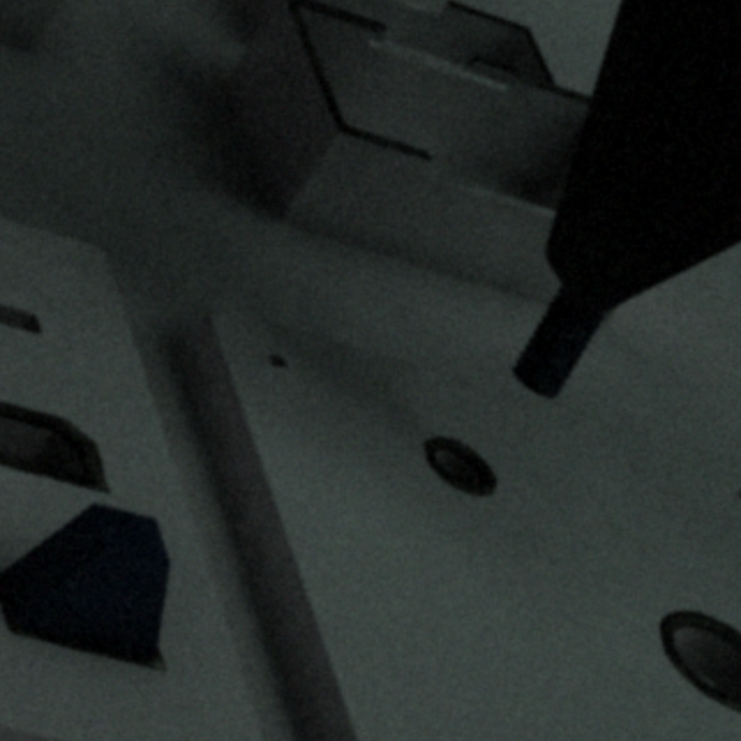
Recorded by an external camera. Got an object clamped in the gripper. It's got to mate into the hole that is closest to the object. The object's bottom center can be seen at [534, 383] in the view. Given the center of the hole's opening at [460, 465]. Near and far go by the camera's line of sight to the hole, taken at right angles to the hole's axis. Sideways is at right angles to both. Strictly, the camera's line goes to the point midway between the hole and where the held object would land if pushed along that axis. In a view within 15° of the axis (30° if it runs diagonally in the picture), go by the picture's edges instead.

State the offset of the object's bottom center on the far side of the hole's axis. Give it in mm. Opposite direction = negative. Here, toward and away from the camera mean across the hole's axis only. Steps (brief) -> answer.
Bottom at [534, 383], hole at [460, 465]
Gap along the axis ≈ 20.1 mm
Pushed straight in, it lands at [466, 480]
Its miss has a component of 8.8 px toward the camera
Scale that way ≈ 3.12 px/mm
Offset = 8.8 / 3.12 = 2.8 mm
Answer: -2.8

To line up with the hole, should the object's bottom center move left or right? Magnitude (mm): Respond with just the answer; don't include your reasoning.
Left, 2.1 mm

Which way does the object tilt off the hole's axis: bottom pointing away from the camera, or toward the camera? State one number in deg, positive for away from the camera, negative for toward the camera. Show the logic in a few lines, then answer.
If it were straight, the object would be seen about 63° from end-on
It's seen about 73° from end-on
Its top leans 73 - 63 = 10° away from the camera, so its bottom points toward the camera
Answer: -10
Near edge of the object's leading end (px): [529, 390]
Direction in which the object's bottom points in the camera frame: [-0.47, 0.83, 0.31]
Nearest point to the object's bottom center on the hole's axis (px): [527, 368]
